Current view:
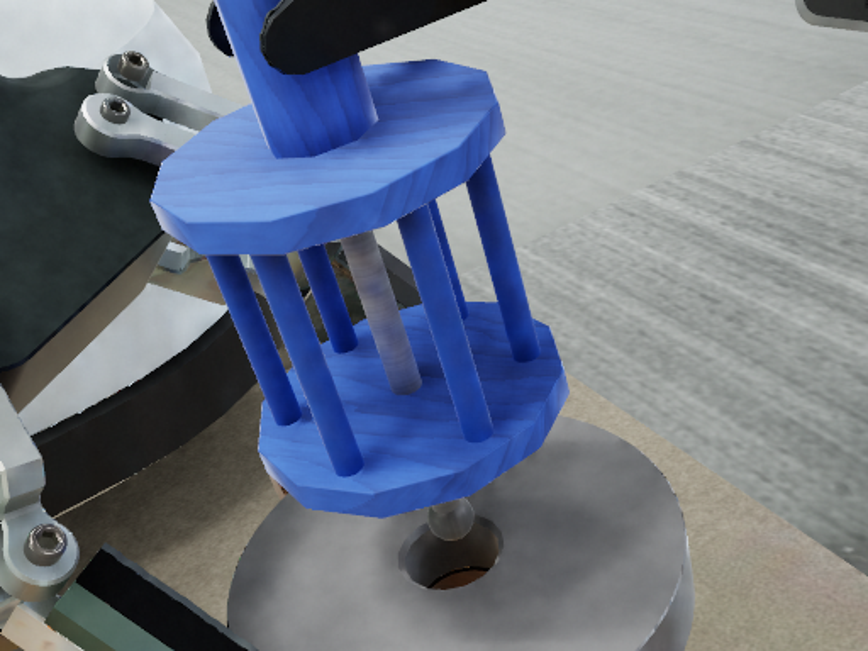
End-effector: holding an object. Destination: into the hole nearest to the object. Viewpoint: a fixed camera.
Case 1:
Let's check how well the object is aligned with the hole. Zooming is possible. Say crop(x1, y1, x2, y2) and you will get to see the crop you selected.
crop(310, 330, 590, 610)
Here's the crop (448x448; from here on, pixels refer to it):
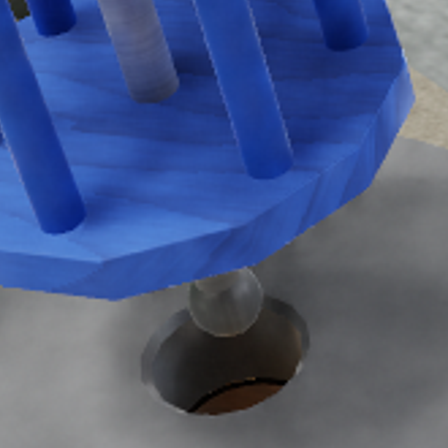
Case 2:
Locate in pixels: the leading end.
(233, 325)
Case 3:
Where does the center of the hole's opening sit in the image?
(224, 352)
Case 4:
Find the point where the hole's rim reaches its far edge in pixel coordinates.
(210, 302)
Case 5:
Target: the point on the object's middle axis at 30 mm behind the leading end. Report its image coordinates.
(160, 104)
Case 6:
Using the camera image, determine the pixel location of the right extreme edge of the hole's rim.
(302, 330)
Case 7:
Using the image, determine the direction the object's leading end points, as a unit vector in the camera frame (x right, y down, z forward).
[0.25, 0.82, 0.51]
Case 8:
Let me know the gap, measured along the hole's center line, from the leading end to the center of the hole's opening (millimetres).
2.5 mm
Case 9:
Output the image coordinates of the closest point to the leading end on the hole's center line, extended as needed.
(219, 335)
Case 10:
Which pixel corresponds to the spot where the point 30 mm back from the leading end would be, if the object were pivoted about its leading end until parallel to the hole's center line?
(170, 100)
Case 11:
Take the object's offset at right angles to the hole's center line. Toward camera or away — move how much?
0.8 mm toward the camera.
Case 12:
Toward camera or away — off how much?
0.8 mm away from the camera.
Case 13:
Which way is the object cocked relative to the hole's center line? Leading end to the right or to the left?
Right
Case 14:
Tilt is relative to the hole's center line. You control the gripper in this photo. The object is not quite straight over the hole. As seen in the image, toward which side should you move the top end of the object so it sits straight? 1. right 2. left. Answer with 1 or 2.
1
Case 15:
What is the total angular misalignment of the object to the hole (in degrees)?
2°
